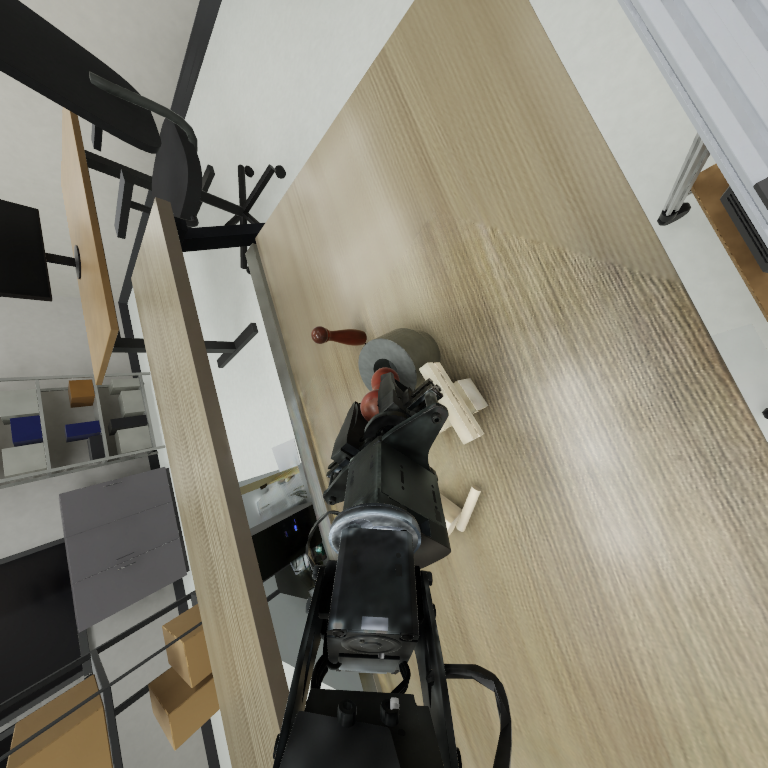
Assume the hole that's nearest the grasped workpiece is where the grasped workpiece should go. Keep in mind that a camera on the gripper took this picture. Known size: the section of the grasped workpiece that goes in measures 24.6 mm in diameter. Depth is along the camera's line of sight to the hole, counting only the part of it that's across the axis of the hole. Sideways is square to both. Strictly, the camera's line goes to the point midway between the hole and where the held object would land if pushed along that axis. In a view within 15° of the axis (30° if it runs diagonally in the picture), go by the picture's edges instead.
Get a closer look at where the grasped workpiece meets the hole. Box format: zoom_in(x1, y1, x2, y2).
zoom_in(270, 330, 410, 470)
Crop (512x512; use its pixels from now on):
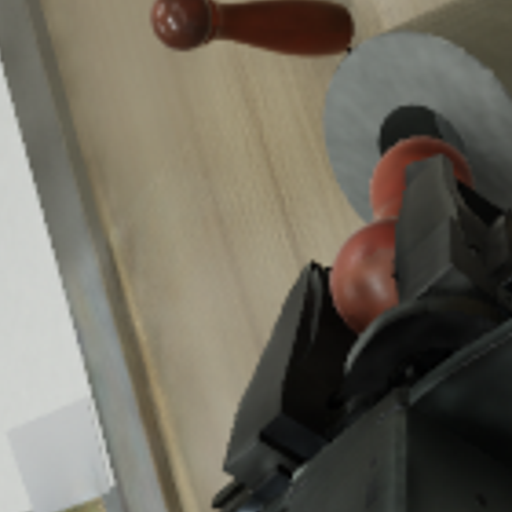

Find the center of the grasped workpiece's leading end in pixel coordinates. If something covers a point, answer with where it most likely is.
[425, 177]

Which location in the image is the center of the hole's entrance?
[422, 156]

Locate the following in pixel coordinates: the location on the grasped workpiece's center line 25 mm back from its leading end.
[413, 228]

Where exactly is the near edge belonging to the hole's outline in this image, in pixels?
[457, 131]

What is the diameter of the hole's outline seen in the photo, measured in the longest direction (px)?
108

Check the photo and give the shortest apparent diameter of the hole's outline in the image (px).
81

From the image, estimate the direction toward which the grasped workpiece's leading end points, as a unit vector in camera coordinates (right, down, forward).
[0.12, -0.46, 0.88]

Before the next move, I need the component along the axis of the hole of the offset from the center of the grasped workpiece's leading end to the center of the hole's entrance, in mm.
6.9

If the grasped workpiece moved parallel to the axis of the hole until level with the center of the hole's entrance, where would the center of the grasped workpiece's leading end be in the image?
[440, 167]

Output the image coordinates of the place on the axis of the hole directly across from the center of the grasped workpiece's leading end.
[407, 166]

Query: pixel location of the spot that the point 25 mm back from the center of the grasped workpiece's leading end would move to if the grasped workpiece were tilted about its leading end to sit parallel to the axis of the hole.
[364, 220]

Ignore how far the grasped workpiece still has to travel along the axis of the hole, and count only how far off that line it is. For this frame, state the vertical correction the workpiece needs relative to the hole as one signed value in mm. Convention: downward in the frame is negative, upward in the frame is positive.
+4.8 mm

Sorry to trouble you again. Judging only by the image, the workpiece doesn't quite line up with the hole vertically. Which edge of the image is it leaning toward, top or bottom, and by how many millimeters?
Bottom, 4.8 mm

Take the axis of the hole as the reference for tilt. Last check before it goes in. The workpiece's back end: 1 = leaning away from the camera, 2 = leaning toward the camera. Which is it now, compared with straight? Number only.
2

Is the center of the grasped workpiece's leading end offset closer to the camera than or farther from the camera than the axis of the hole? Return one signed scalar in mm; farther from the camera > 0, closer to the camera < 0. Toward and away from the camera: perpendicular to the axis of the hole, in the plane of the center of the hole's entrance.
-2.8

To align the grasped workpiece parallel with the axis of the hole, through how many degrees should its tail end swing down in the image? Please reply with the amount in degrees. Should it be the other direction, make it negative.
-17

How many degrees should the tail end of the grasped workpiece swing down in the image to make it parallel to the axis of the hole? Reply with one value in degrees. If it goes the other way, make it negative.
-17
